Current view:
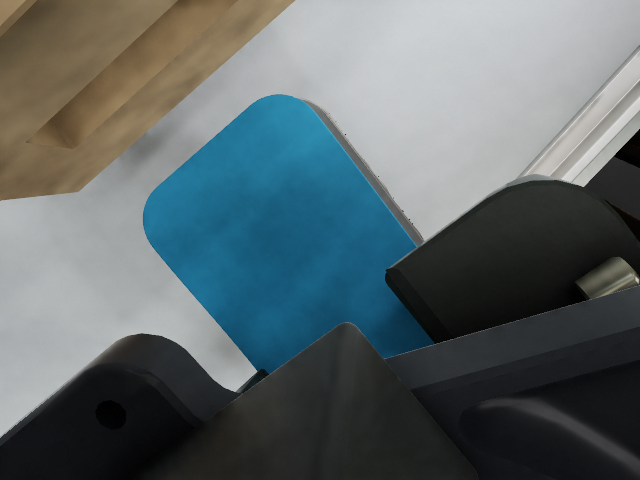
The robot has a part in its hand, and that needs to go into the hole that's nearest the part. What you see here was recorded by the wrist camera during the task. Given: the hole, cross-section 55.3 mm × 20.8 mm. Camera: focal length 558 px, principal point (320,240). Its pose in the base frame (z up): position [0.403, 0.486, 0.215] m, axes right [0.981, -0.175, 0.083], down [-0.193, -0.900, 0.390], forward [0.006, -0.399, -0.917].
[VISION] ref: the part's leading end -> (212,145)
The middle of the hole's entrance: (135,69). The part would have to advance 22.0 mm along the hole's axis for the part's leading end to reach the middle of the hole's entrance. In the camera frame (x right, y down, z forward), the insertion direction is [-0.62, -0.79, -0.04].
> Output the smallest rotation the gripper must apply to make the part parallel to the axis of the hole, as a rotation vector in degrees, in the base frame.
[0, 0, 0]
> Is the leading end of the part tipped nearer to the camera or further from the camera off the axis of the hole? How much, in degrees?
further, 1°
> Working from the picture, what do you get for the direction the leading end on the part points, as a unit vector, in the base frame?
[-0.46, 0.83, -0.33]
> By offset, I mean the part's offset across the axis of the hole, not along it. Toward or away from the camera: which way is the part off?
Away from the camera
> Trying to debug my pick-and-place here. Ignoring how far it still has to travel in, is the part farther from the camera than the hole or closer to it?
Farther
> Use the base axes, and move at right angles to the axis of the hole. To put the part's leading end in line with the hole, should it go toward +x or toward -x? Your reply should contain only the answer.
-x
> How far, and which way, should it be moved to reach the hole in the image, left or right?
3.2 mm left
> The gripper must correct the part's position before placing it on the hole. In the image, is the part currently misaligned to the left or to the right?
To the right
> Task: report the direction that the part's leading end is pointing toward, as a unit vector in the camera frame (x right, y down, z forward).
[-0.62, -0.78, -0.03]
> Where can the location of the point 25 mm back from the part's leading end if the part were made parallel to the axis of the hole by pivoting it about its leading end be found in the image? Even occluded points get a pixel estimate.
(277,228)
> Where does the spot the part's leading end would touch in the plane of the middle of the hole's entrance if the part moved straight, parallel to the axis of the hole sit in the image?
(154,71)
